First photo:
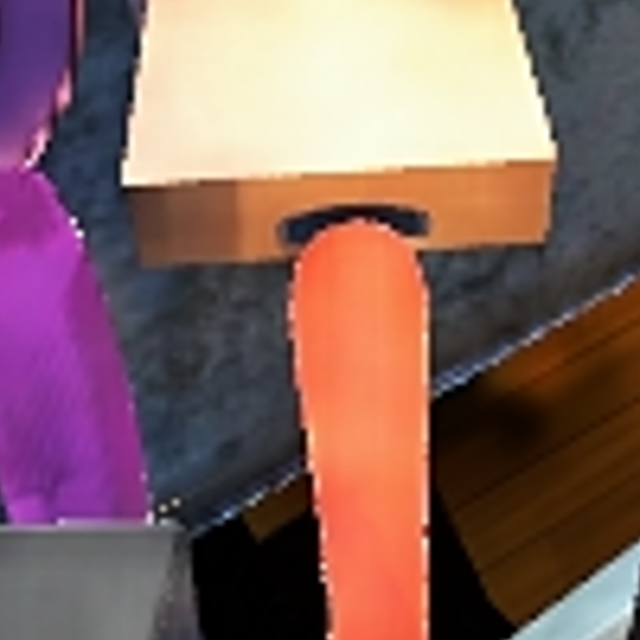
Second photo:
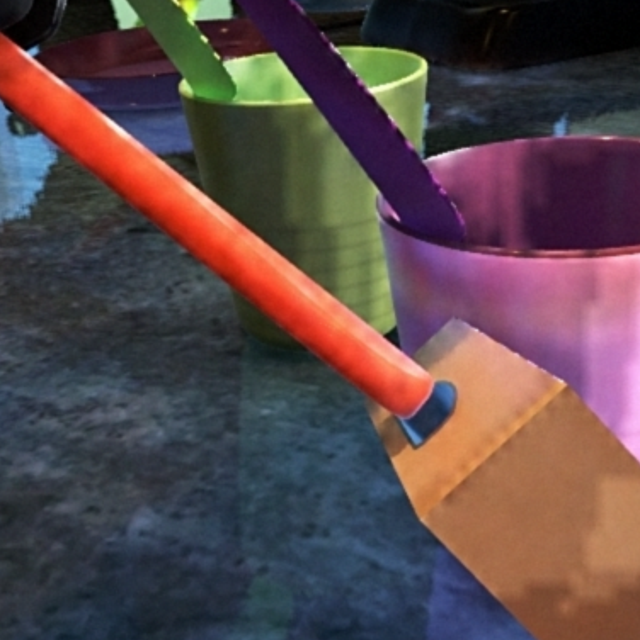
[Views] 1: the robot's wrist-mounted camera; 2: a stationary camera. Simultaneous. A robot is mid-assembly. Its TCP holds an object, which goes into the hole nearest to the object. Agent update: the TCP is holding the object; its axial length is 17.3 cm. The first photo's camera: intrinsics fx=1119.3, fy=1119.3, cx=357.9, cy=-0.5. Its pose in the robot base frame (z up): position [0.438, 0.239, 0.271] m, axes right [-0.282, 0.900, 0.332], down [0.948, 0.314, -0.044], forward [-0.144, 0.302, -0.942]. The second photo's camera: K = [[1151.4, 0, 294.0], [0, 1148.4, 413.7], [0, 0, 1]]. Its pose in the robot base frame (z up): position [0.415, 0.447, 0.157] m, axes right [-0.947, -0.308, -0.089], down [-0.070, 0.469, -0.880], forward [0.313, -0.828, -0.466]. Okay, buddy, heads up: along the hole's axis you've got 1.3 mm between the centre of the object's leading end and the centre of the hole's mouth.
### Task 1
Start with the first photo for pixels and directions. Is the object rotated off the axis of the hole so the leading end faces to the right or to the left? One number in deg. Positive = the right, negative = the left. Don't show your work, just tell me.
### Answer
0.5

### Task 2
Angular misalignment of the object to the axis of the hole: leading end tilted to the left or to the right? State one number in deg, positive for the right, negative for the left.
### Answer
0.5

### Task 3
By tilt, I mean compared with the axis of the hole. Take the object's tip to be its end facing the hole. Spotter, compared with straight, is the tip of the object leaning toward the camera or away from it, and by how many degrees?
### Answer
Toward the camera, 7.7°

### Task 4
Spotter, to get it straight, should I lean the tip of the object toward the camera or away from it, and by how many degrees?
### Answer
Away from the camera, 7.7°
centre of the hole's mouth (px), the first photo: (354, 223)
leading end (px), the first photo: (356, 228)
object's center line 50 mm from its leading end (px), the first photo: (377, 520)
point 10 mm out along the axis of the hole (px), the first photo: (358, 267)
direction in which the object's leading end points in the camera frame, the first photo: [-0.06, -0.69, 0.72]
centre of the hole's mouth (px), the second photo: (428, 408)
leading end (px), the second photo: (422, 401)
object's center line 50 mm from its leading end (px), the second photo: (131, 169)
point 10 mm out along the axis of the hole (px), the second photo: (378, 356)
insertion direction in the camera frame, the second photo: [0.69, 0.71, 0.14]
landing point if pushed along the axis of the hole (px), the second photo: (428, 408)
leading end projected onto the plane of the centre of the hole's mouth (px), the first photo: (355, 222)
